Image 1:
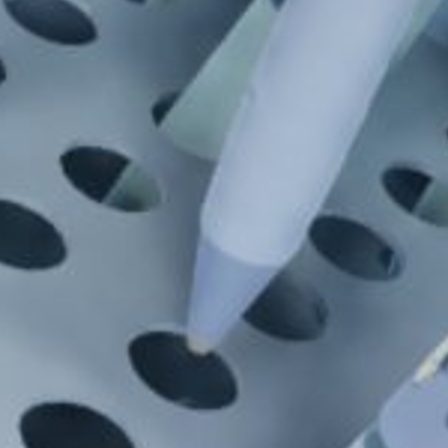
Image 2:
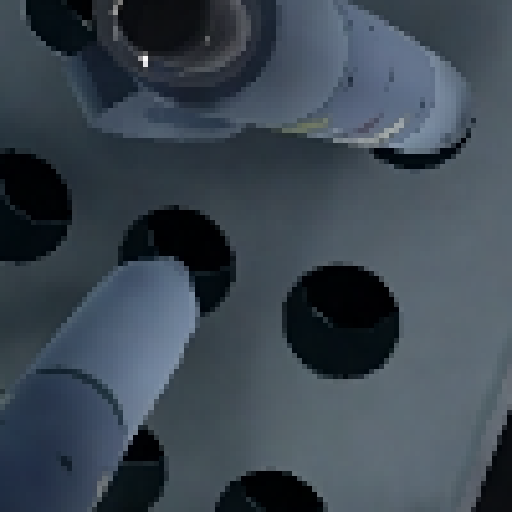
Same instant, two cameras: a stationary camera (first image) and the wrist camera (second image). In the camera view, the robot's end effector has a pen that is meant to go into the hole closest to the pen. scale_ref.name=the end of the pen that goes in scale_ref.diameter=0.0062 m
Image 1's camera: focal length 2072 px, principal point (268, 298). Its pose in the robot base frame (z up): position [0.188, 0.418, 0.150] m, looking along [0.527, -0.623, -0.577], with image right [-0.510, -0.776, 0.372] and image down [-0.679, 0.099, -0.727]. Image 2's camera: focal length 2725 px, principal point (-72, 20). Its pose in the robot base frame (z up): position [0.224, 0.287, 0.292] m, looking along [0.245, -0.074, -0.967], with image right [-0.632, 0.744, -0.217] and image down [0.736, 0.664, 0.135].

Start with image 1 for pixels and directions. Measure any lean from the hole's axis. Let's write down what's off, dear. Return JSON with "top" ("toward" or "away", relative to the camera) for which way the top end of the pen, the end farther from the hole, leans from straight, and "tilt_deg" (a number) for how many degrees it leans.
{"top": "away", "tilt_deg": 3.0}

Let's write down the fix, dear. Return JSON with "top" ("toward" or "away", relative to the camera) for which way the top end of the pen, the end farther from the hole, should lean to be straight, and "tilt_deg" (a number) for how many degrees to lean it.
{"top": "toward", "tilt_deg": 3.0}

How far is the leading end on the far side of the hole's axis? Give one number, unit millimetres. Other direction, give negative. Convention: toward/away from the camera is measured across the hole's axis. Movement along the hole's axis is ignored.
-0.4

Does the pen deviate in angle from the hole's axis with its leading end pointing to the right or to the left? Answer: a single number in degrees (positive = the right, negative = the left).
1.9
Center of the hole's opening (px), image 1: (185, 366)
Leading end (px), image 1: (197, 346)
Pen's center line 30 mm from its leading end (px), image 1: (313, 85)
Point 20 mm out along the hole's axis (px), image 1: (262, 209)
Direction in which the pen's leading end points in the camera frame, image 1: [-0.35, 0.77, 0.53]
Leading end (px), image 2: (175, 269)
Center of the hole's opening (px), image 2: (175, 264)
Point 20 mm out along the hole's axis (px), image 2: (147, 313)
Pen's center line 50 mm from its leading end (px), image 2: (63, 427)
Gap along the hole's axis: 3.1 mm
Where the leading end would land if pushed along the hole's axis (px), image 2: (179, 262)
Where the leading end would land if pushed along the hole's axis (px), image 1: (186, 369)

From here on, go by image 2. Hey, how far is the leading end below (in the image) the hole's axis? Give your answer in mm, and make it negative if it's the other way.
-0.2
